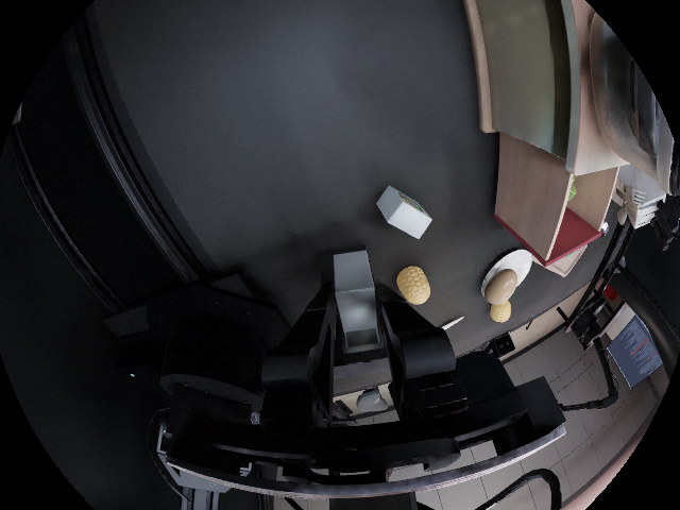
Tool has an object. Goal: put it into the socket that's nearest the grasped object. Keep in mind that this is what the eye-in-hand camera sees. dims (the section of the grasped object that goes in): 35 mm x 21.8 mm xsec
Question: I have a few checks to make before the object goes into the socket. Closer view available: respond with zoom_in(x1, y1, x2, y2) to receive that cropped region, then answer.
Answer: zoom_in(310, 260, 430, 380)
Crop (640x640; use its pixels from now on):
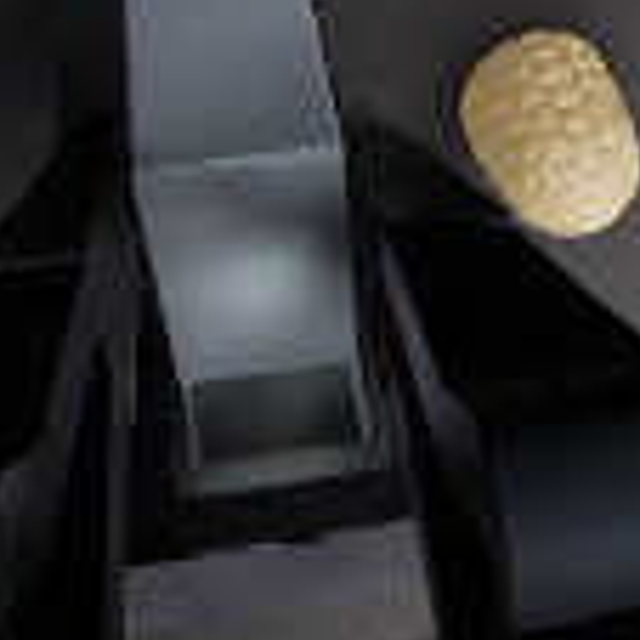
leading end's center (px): (254, 265)
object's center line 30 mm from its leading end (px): (228, 91)
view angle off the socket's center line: 35°
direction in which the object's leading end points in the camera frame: [0.14, 0.79, 0.59]
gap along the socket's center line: 13.7 mm
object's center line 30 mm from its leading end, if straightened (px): (231, 96)
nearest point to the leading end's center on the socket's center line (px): (256, 275)

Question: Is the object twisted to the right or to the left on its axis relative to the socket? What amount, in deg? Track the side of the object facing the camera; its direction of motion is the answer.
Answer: left, 1°

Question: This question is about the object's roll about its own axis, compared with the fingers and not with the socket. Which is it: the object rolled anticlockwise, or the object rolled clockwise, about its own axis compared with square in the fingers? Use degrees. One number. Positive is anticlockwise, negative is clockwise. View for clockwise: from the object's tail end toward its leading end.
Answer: 1

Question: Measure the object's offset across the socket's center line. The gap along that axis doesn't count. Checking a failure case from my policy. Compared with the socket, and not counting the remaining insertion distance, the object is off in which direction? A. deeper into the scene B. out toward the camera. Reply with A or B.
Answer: A

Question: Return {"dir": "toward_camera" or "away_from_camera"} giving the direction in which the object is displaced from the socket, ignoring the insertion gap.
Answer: {"dir": "away_from_camera"}

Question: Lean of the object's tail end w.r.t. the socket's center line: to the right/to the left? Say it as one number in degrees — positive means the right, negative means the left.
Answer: 0
